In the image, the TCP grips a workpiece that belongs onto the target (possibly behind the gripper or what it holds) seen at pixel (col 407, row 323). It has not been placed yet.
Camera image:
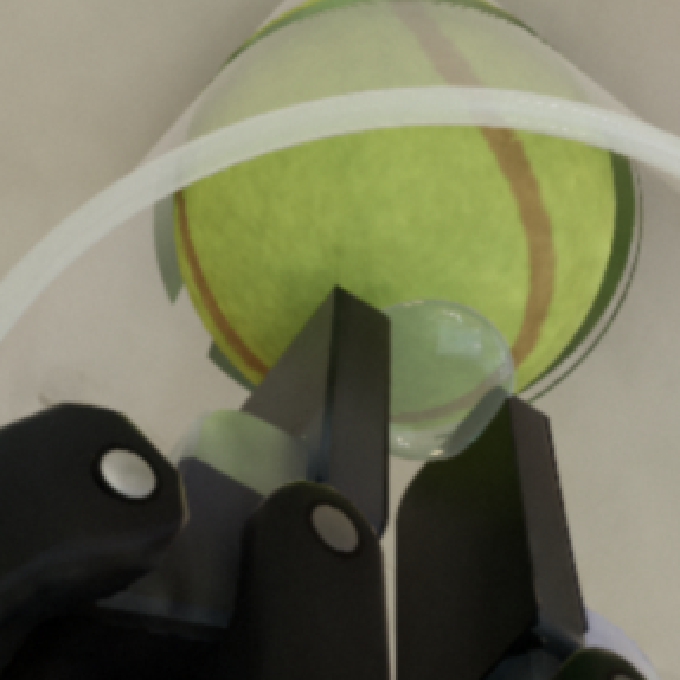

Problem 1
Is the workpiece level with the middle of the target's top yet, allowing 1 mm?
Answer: No
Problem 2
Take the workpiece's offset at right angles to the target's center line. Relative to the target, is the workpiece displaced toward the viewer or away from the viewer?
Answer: Away from the viewer
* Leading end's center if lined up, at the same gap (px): (409,351)
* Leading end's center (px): (425,365)
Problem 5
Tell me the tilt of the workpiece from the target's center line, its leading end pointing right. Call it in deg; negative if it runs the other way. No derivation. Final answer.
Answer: 2
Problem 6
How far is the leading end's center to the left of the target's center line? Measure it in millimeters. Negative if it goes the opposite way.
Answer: -1.8
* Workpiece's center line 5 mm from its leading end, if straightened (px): (428,391)
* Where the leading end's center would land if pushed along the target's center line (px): (422,337)
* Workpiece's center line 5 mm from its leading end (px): (427,390)
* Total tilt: 3 deg
